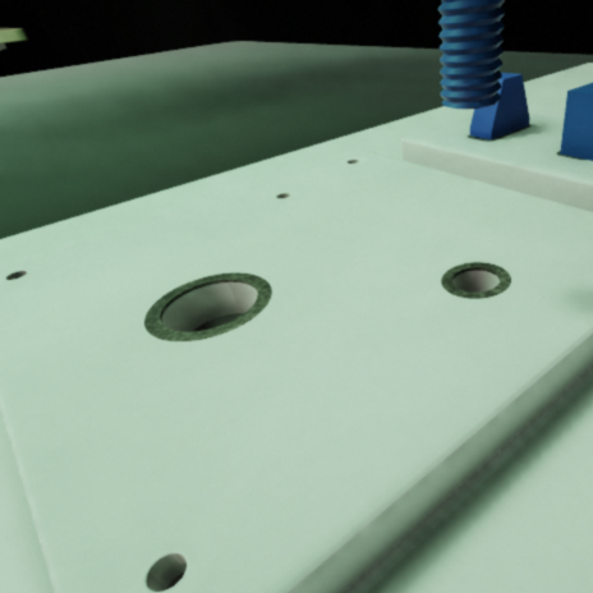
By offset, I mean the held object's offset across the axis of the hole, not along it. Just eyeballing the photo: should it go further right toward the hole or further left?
It should go further right.
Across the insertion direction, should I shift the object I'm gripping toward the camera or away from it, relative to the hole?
I should shift it away from the camera.
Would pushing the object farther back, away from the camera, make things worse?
No
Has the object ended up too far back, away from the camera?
No
